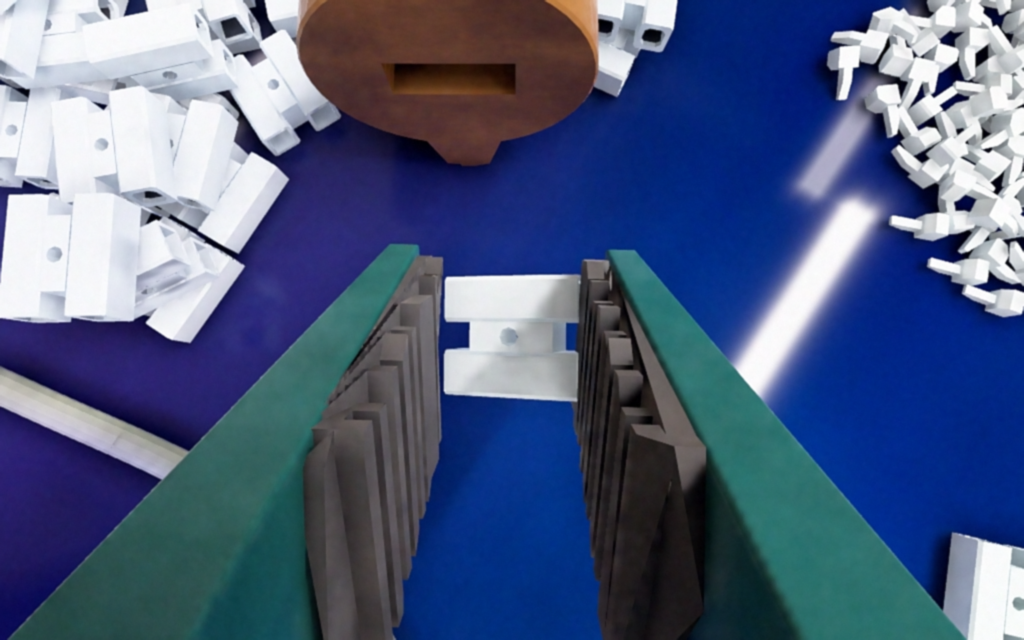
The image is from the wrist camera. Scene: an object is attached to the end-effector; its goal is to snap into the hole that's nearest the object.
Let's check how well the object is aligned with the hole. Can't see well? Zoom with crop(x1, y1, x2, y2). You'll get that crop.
crop(300, 0, 830, 530)
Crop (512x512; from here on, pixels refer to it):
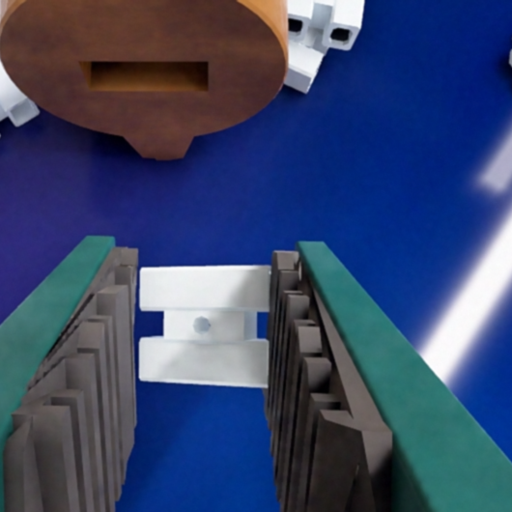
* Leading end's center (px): (210, 268)
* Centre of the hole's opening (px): (146, 77)
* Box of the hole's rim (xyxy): [78, 61, 208, 91]
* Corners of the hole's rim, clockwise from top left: (78, 61), (208, 61), (208, 91), (90, 91)
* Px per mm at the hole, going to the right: 5.8
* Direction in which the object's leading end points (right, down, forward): [0.01, -1.00, 0.00]
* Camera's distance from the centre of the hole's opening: 10.2 cm
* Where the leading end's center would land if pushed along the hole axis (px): (210, 58)
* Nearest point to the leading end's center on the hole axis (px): (142, 274)
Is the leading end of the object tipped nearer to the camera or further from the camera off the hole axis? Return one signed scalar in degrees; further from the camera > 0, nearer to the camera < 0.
-8
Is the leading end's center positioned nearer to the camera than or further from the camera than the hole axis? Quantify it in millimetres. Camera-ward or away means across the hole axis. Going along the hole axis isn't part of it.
Nearer, 6.0 mm
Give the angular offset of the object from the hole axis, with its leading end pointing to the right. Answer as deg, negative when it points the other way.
0
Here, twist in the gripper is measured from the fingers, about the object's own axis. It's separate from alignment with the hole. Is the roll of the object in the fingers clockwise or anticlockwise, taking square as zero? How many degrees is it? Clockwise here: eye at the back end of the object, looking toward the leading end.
Anticlockwise, 20°
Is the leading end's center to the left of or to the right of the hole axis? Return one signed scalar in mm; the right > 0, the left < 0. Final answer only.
+10.7
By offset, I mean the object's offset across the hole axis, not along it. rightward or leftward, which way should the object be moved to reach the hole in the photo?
leftward
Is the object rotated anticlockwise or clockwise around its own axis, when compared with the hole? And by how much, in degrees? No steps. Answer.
Anticlockwise, 19°
